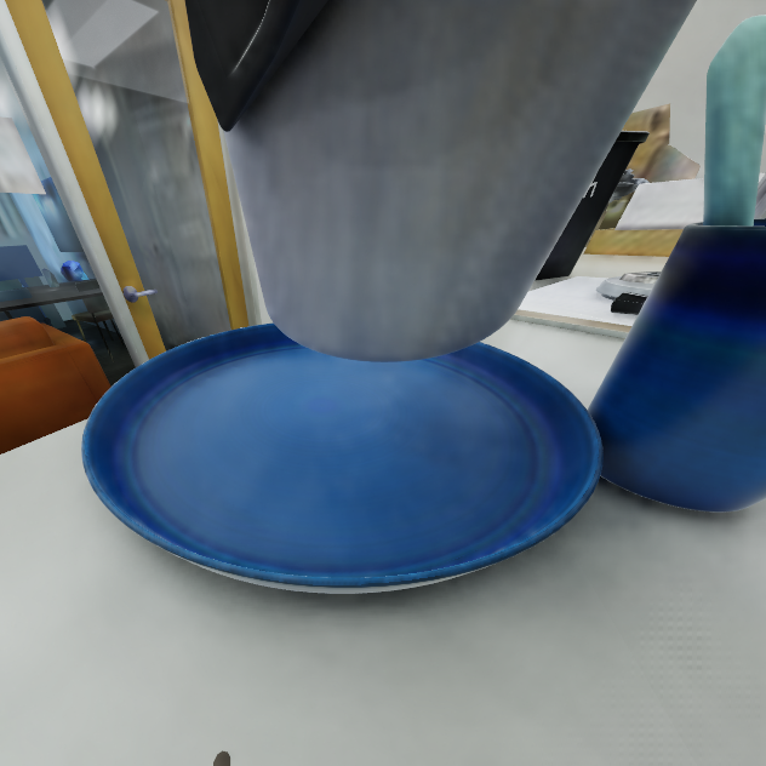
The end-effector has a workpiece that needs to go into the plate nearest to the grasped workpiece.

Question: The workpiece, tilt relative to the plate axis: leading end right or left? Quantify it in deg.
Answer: Right, 1°

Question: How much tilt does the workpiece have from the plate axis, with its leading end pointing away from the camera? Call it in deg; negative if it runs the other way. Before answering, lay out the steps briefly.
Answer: If it were straight, the workpiece would be seen about 80° from end-on
It's seen about 65° from end-on
Its tail end leans 80 - 65 = 15° closer to the camera, so its leading end points farther from the camera
Answer: 15

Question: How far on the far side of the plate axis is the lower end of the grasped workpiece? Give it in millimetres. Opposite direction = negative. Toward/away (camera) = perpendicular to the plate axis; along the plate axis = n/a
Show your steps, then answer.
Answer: Leading end at (381, 296), plate at (323, 377)
Gap along the axis ≈ 38.3 mm
Pushed straight in, it lands at (372, 372)
Its miss has a component of 6.0 px farther from the camera
Scale that way ≈ 0.71 px/mm
Offset = 6.0 / 0.71 = 8.5 mm
Answer: 8.5

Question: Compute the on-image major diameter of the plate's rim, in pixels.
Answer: 506 px

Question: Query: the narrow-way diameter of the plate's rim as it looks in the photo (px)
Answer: 253 px

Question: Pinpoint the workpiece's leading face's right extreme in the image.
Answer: (504, 291)

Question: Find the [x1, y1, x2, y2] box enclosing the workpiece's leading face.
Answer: [272, 252, 507, 365]

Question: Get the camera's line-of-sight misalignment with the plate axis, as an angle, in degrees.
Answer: 67°

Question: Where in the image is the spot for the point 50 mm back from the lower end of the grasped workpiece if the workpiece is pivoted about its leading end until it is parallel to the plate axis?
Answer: (401, 142)
